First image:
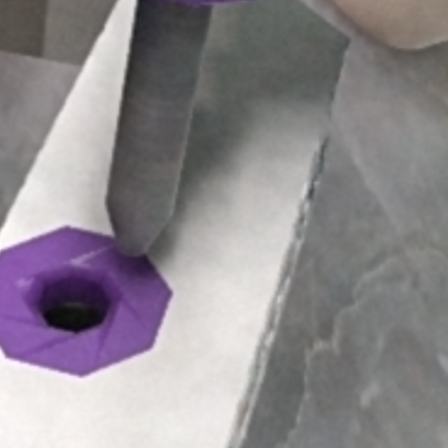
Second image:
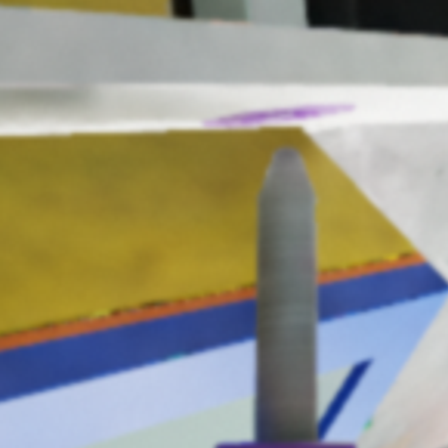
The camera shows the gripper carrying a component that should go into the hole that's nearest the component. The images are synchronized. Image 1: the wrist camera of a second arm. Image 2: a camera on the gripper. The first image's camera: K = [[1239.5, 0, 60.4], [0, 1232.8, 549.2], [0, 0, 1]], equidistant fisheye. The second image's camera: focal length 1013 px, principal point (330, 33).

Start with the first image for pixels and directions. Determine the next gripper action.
Tilt the component's tail end 6° left and 11° to the near side, pivoting on its leading end. Move the component 5.1 mm left and 2.4 mm to the near side. Then guide it straight in.
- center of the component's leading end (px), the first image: (130, 250)
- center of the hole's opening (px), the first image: (73, 297)
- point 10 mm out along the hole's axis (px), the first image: (72, 223)
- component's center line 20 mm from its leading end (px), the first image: (165, 58)
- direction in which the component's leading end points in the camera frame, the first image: [-0.10, 0.62, 0.77]
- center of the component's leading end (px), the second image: (287, 149)
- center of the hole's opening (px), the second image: (279, 116)
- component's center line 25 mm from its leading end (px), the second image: (286, 406)
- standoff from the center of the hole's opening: 4.1 mm
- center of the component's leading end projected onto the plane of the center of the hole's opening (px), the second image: (282, 110)
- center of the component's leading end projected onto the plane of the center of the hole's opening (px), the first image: (129, 279)
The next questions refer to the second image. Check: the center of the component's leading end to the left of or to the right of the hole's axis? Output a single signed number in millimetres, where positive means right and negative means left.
0.3
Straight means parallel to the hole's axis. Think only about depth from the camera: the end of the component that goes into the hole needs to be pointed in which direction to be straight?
Toward the camera
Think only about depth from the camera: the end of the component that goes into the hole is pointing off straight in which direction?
Away from the camera
